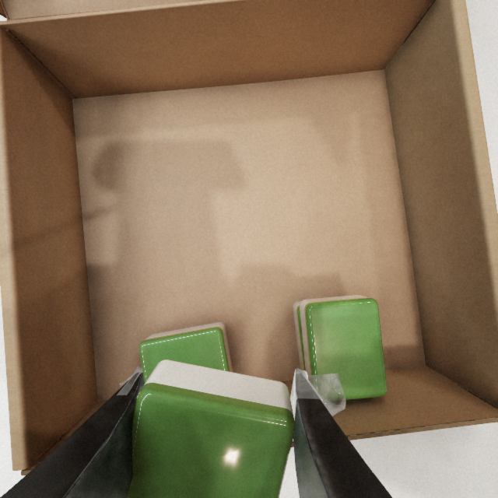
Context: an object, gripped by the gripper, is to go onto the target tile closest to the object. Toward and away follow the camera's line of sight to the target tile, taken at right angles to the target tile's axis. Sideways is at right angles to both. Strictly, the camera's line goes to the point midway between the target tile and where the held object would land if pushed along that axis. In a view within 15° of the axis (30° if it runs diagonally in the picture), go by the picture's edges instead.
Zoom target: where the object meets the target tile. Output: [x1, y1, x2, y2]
[120, 208, 410, 498]
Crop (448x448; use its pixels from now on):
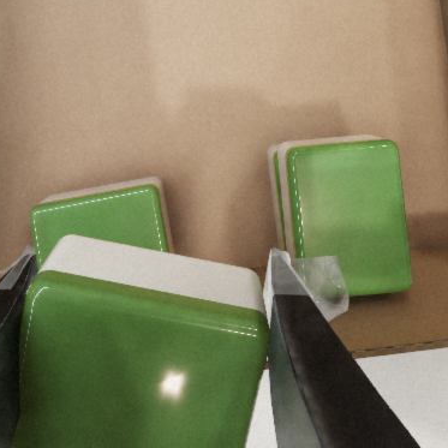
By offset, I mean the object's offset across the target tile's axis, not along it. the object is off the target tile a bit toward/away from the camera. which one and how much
toward, 10 mm
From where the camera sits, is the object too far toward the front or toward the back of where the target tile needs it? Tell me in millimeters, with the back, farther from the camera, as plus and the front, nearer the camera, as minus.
-10 mm
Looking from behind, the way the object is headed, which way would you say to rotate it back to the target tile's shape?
Counterclockwise.
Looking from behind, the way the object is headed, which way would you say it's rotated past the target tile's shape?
Clockwise.
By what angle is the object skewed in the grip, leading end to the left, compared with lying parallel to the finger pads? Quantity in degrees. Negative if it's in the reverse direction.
0
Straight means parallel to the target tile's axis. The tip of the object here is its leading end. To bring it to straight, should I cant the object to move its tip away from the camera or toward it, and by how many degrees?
Tip away from the camera, 9°
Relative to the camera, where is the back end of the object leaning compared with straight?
Away from the camera
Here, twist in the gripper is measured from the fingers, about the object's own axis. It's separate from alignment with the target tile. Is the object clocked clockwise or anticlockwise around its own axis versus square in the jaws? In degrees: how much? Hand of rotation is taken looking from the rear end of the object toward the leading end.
Clockwise, 12°
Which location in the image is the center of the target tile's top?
(99, 246)
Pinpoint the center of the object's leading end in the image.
(147, 317)
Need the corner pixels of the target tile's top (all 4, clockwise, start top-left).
(26, 208), (156, 186), (172, 284), (42, 307)
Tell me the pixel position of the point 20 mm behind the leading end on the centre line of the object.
(135, 385)
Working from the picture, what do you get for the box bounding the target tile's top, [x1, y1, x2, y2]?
[26, 186, 172, 307]
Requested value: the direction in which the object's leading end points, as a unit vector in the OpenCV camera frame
[0.01, -0.11, 0.99]
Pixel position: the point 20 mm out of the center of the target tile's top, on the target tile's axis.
(86, 267)
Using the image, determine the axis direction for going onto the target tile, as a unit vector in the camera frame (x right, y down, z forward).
[0.00, 0.05, 1.00]
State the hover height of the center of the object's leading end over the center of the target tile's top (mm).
56 mm
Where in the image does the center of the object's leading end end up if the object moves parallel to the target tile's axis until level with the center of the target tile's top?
(164, 241)
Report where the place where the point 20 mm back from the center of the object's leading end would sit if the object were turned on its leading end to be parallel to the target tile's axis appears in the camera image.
(136, 368)
